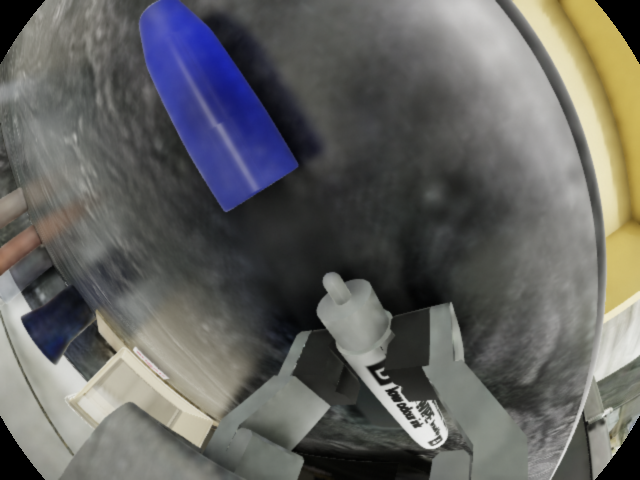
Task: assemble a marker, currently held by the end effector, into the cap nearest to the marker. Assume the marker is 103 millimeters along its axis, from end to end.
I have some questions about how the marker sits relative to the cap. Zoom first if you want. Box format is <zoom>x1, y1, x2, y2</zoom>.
<zoom>160, 70, 490, 400</zoom>
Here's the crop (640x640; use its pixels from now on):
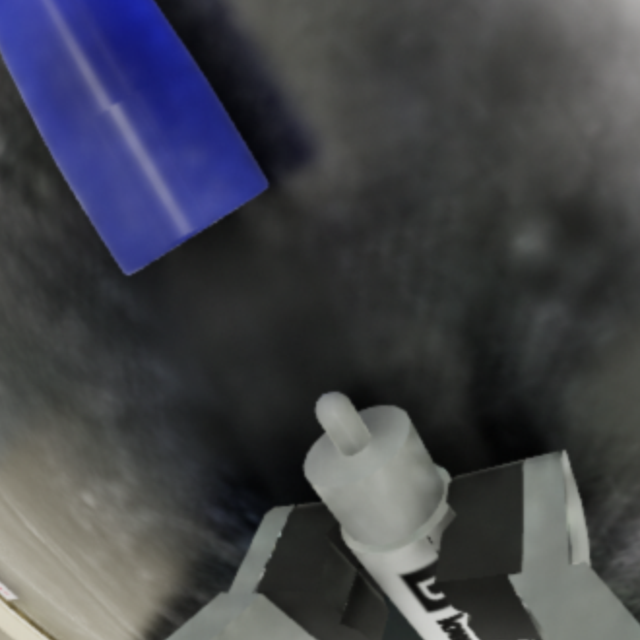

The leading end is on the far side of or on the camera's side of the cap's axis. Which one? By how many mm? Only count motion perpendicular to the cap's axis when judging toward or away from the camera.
Hard to tell from this view: probably between 23 mm to the camera's side and 3 mm to the far side. I'd look again from closer, or from another side.

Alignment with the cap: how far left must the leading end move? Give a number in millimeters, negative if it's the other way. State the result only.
2

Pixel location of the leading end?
(324, 395)

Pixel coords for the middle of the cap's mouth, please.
(197, 230)

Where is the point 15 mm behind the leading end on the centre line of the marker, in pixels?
(383, 487)

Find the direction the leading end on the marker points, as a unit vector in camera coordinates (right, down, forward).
[-0.50, -0.82, -0.29]

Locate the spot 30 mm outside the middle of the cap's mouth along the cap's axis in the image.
(332, 441)

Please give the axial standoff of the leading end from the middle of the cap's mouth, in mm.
22

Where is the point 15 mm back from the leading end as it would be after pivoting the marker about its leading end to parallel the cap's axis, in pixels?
(382, 486)

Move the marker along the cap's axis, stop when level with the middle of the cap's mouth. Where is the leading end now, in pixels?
(215, 220)

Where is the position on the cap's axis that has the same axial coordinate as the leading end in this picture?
(301, 392)

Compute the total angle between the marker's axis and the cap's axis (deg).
1
